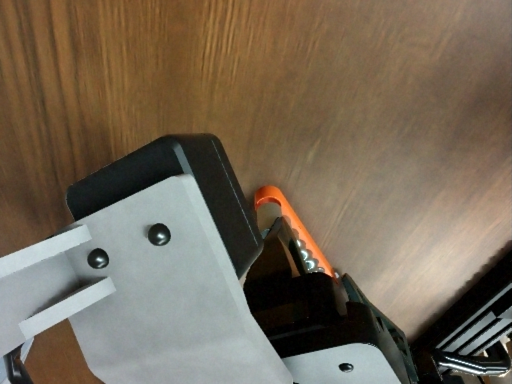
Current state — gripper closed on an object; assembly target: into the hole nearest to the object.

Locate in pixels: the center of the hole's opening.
[268, 206]

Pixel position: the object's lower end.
[269, 209]

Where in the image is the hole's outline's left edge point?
[256, 208]

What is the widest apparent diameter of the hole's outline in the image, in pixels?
25 px

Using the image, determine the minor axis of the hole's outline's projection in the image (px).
18 px

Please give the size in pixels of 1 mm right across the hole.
1.5

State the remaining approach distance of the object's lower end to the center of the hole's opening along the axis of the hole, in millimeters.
3 mm

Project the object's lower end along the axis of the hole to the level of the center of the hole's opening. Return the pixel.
[268, 206]

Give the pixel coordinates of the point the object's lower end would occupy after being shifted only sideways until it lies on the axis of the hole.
[269, 209]

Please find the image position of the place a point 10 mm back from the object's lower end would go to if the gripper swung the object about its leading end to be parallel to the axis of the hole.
[270, 220]
